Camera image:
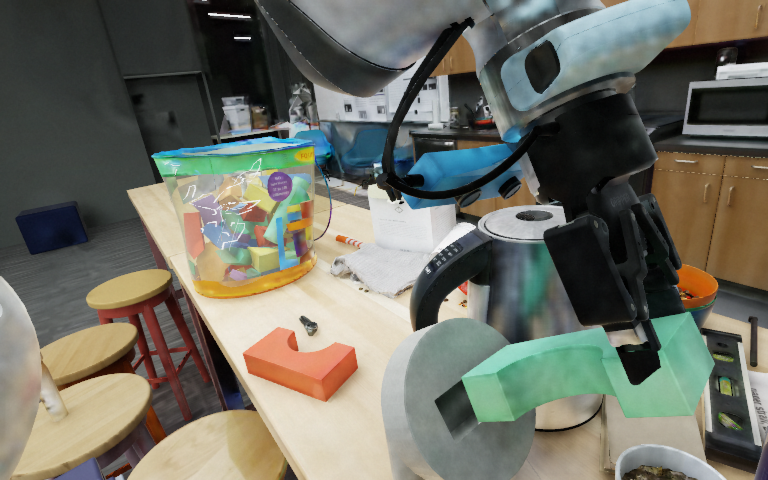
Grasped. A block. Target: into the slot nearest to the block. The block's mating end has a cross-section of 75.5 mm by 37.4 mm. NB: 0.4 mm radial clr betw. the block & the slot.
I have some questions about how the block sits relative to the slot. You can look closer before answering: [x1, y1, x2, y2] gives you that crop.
[390, 120, 750, 480]
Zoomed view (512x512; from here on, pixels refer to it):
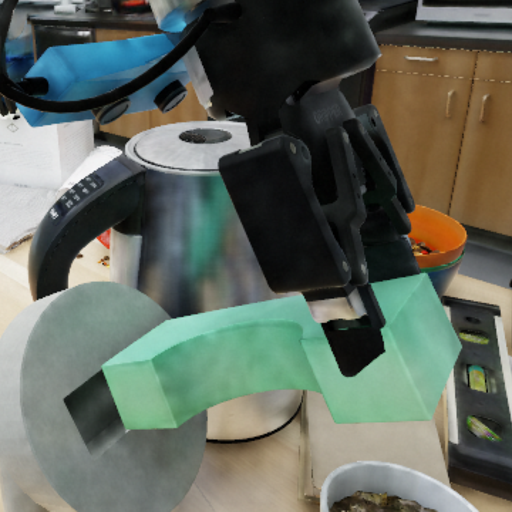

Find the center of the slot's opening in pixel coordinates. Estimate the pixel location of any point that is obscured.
[120, 394]

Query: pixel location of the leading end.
[146, 370]

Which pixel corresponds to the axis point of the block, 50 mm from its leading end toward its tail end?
[219, 362]

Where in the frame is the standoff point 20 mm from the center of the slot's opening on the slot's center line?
[142, 392]

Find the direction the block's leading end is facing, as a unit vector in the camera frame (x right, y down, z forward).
[-0.61, 0.34, 0.72]

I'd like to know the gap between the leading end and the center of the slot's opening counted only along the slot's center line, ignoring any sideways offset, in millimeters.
11 mm

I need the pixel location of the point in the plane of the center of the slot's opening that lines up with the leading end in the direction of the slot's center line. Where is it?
[134, 372]

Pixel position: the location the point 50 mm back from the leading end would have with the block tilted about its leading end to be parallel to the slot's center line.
[207, 362]

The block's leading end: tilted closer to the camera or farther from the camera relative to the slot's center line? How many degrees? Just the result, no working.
closer, 11°

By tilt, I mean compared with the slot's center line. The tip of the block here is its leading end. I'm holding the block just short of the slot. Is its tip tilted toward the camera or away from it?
Toward the camera.

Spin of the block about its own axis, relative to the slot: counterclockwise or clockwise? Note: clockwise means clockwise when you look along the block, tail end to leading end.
clockwise

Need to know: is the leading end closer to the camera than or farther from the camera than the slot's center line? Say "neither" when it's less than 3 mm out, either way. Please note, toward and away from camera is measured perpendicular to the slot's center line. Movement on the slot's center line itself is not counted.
farther

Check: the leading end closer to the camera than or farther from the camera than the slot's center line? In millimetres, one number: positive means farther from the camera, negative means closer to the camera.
14

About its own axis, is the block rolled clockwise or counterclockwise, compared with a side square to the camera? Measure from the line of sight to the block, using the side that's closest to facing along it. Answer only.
counterclockwise
